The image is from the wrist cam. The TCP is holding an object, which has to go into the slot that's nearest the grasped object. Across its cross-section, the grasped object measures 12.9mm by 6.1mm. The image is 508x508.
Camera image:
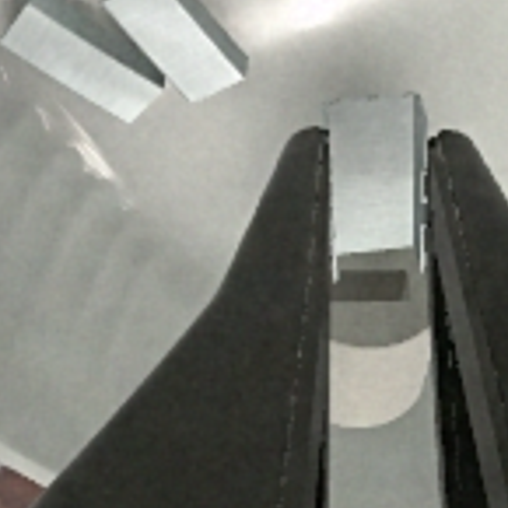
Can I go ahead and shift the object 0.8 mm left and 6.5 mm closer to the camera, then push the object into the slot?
Not yet. That move goes the wrong way. Tilt the object's back end 5.6° right and 4.5° closer to the camera, pivoting on its leading end. Roll it 4.1° clockwise, as seen from its back end. Move the object 0.8 mm left and 6.5 mm farther from the camera. Then guide it straight in.

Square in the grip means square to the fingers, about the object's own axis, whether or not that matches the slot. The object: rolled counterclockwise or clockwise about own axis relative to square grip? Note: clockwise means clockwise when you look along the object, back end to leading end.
counterclockwise
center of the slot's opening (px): [368, 286]
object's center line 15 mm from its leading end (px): [374, 191]
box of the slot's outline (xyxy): [326, 270, 411, 301]
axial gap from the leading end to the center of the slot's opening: 15.8 mm
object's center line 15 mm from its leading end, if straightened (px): [385, 198]
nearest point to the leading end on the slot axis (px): [375, 229]
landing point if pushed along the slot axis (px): [368, 317]
